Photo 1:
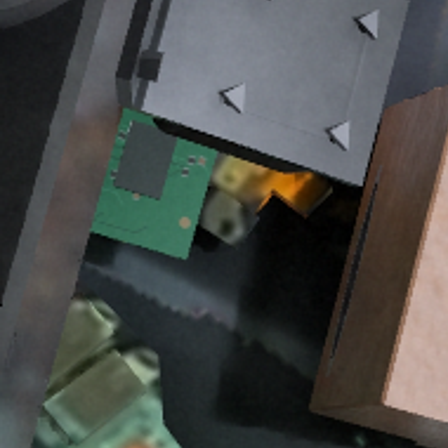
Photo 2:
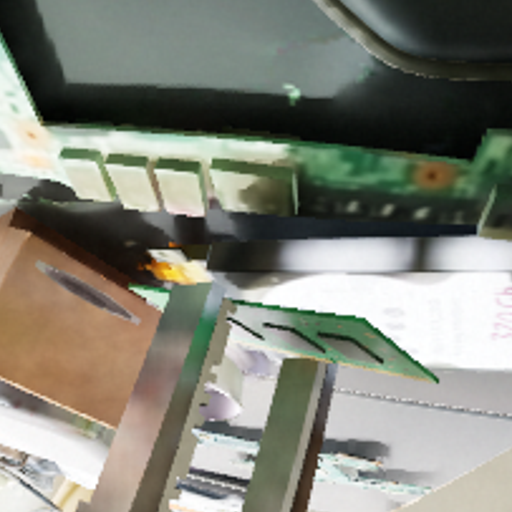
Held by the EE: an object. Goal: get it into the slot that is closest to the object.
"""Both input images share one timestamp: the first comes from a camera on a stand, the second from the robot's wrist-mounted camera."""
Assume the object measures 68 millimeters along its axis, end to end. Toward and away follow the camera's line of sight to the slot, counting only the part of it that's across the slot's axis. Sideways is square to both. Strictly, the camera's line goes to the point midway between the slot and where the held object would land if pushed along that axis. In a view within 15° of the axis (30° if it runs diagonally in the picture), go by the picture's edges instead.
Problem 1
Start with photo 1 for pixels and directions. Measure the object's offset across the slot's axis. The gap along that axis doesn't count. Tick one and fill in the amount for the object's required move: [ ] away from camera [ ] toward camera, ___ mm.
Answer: Toward camera, 6.2 mm
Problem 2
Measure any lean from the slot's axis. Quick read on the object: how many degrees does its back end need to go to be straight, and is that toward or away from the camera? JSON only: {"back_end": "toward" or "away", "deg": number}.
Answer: {"back_end": "toward", "deg": 5}
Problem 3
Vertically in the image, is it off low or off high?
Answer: High
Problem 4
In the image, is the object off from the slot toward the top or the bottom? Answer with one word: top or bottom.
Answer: top
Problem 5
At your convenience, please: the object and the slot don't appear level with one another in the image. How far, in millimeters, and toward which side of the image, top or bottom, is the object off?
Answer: Toward the top, 8.4 mm
